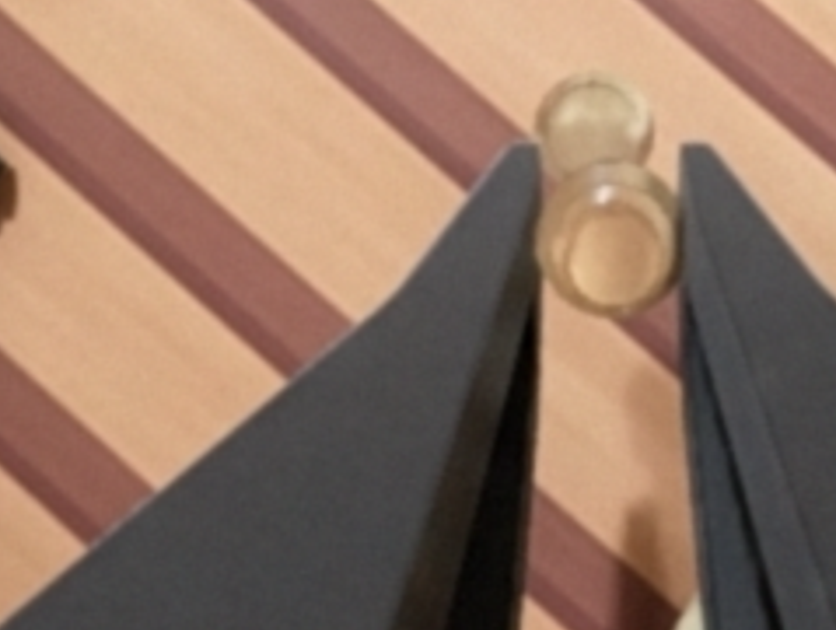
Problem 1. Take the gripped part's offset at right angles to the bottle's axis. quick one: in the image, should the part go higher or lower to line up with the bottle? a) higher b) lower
a

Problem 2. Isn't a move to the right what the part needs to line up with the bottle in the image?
No
